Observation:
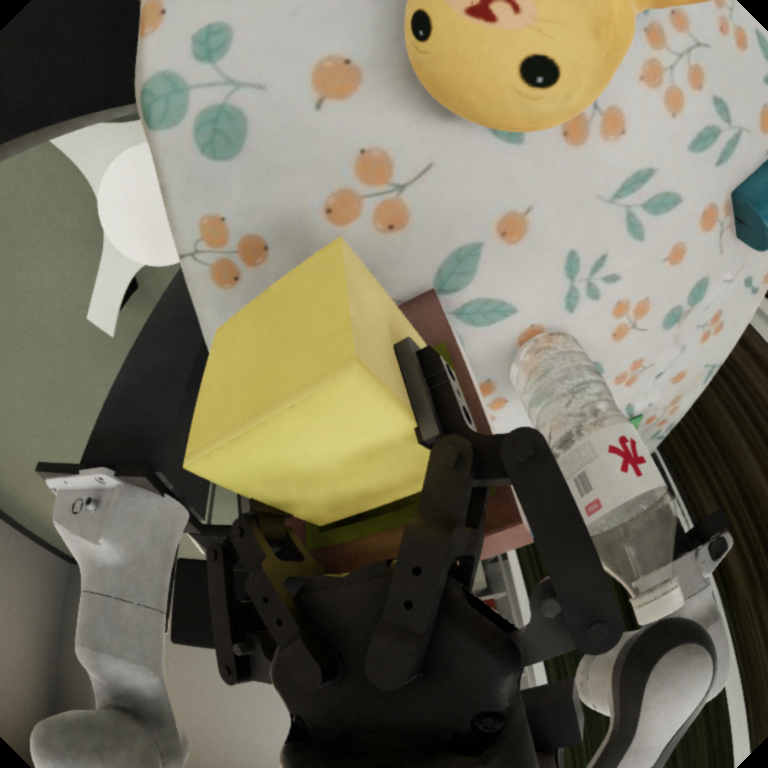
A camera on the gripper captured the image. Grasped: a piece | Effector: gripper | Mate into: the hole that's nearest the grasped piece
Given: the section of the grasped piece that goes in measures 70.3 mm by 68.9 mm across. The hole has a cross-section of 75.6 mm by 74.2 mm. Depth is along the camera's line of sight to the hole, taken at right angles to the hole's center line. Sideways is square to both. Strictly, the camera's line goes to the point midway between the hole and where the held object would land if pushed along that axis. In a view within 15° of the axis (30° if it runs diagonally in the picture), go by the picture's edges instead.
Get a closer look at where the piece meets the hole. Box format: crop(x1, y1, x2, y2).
crop(230, 240, 570, 580)
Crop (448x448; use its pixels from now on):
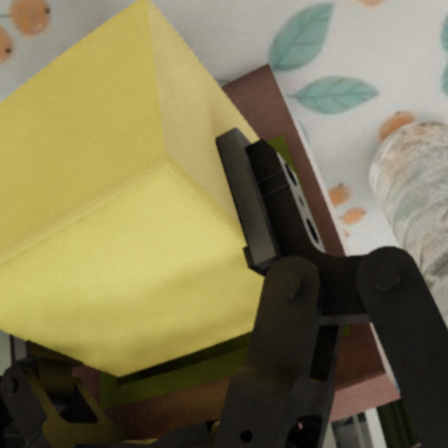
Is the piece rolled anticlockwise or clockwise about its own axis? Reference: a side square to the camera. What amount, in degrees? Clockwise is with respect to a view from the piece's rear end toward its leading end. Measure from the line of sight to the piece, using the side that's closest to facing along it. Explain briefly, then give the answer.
Across its leading end, its midline runs from (115, 291) to (283, 212)
Square to the camera, that would run from (132, 335) to (253, 175)
So it's rolled about 36° clockwise
Final answer: 36° clockwise
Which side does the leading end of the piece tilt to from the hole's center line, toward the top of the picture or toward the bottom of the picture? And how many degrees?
4° up
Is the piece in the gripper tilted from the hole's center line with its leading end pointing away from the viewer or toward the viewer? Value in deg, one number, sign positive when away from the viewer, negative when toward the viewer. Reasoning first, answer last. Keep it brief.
If it were straight, the piece would be seen about 42° from end-on
It's seen about 43° from end-on
Its rear end leans 43 - 42 = 1° away from the viewer, so its leading end points toward the viewer
Final answer: -1
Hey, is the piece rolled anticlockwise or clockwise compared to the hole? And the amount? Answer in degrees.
0°
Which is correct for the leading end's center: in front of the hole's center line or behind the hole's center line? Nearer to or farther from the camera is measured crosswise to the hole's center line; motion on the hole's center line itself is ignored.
In front
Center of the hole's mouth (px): (197, 266)
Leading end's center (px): (192, 255)
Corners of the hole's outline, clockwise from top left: (114, 227), (269, 154), (320, 320), (117, 386)
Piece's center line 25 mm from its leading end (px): (148, 222)
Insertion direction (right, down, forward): [0.47, 0.56, 0.68]
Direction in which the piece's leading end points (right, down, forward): [0.53, 0.51, 0.68]
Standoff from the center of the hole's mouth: 10.7 mm
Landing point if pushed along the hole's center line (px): (207, 269)
